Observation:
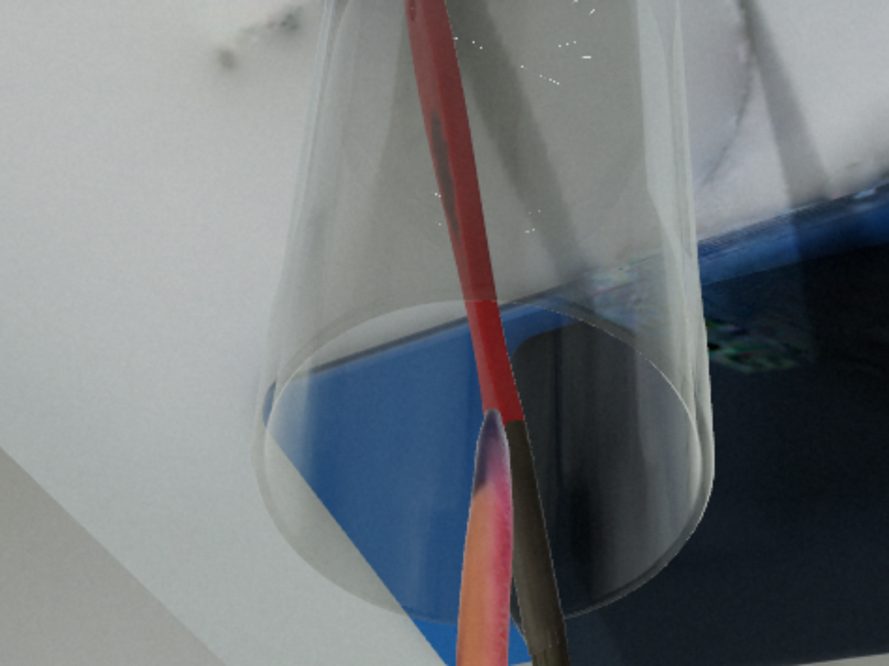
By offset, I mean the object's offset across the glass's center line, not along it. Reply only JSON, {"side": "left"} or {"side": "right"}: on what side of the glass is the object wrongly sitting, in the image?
{"side": "right"}

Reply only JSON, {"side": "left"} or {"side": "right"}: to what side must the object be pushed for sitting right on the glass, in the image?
{"side": "left"}

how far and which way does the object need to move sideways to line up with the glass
1.3 mm left

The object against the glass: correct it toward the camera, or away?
away

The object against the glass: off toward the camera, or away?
toward the camera

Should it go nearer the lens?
No

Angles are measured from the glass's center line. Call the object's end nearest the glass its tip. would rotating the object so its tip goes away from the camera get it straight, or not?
no
